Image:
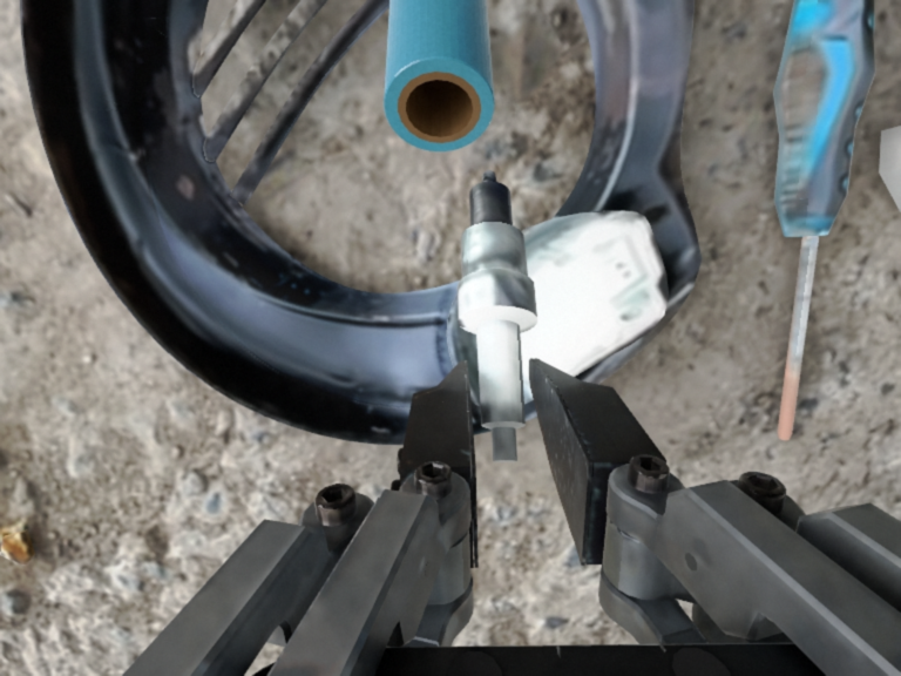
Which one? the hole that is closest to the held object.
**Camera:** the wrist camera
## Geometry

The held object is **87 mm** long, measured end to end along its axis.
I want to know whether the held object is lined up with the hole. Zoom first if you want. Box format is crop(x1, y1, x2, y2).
crop(330, 50, 740, 460)
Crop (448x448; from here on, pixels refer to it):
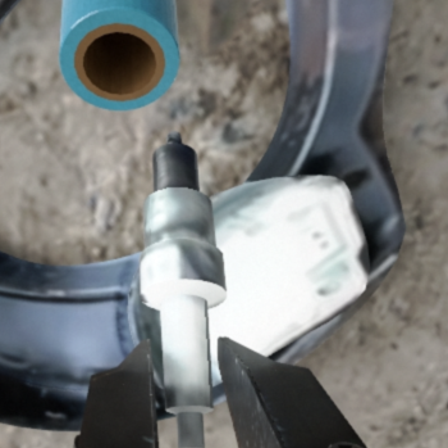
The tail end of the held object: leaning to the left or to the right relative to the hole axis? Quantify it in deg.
0°
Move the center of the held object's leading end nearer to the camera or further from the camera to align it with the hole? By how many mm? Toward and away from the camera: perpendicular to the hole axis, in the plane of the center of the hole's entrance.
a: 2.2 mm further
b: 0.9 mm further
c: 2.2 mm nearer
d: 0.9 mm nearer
b
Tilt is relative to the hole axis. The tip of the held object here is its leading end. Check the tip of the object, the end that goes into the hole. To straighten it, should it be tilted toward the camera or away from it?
Away from it
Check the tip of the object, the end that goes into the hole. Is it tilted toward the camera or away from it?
Toward the camera
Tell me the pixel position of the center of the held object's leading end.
(173, 135)
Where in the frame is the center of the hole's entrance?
(119, 65)
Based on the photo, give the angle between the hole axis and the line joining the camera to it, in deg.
40°
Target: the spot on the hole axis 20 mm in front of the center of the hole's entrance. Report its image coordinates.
(120, 114)
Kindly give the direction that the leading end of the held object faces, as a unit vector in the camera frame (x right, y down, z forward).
[-0.02, -0.93, 0.36]
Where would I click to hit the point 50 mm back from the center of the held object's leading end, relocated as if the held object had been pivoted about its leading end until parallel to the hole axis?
(183, 294)
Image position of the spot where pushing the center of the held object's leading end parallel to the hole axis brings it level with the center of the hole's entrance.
(169, 60)
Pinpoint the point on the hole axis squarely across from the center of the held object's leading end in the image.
(120, 140)
